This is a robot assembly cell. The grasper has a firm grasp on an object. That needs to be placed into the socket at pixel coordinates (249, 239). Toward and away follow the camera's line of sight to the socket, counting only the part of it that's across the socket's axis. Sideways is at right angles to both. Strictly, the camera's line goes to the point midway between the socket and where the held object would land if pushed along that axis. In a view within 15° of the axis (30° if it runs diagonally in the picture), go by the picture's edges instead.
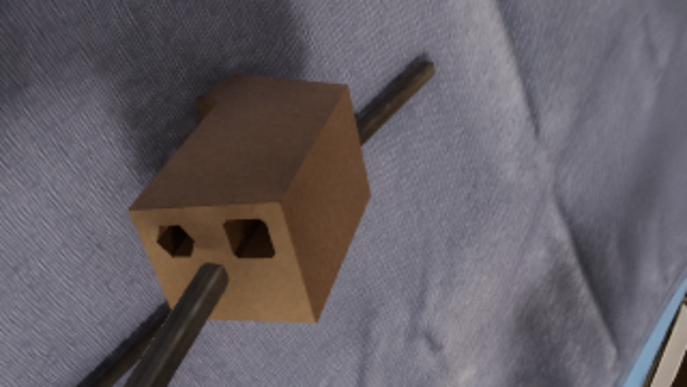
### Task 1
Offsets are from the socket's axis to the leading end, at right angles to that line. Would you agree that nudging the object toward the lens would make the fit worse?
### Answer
No
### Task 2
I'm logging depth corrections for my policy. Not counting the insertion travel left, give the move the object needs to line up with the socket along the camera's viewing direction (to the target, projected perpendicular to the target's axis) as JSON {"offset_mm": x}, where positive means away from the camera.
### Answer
{"offset_mm": -7.0}
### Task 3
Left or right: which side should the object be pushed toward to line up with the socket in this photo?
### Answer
right
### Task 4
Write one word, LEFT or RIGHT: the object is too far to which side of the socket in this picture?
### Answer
LEFT
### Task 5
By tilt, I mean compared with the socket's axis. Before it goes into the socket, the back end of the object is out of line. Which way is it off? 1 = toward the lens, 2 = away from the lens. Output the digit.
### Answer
2
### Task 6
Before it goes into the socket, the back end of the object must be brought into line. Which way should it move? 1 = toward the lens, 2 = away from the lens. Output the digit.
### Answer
1
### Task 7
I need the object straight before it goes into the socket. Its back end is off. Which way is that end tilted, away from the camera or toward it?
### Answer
Away from the camera.
